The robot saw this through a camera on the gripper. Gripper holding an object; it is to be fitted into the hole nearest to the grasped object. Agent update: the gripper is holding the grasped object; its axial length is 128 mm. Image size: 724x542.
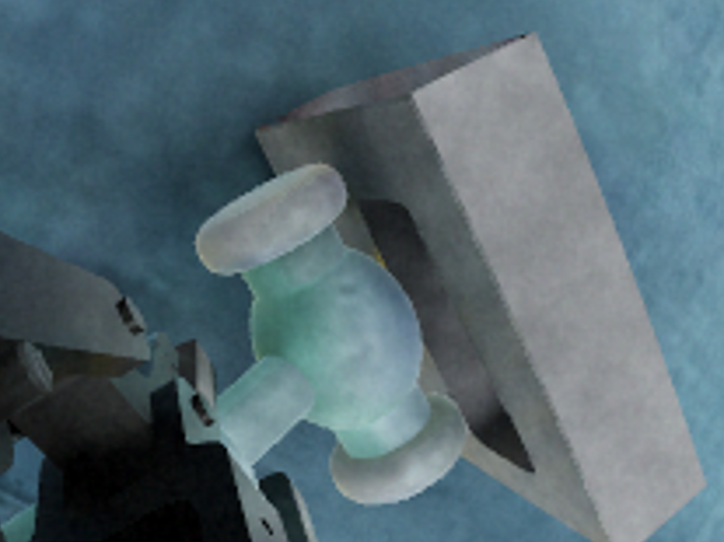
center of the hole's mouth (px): (446, 339)
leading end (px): (385, 295)
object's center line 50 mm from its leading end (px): (240, 426)
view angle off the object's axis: 51.9°
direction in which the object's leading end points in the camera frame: [0.53, -0.53, 0.66]
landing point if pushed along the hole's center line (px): (408, 281)
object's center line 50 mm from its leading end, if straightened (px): (204, 410)

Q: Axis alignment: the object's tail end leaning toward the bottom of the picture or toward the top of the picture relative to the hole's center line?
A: down

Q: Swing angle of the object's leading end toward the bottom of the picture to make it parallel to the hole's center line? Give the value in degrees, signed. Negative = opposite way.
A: 8.6

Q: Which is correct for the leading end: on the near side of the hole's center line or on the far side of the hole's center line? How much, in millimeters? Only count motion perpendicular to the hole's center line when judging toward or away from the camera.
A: Can't tell exactly from this view: probably between 5.0 mm to the near side and 7.0 mm to the far side. I'd look again from closer, or from another side.

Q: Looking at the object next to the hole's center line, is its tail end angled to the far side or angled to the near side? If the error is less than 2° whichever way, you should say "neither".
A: near side

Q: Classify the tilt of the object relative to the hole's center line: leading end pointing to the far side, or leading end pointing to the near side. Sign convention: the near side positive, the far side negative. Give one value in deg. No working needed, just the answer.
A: -23.1

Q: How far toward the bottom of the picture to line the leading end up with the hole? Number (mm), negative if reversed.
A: 16.5

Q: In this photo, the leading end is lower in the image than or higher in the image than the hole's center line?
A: higher
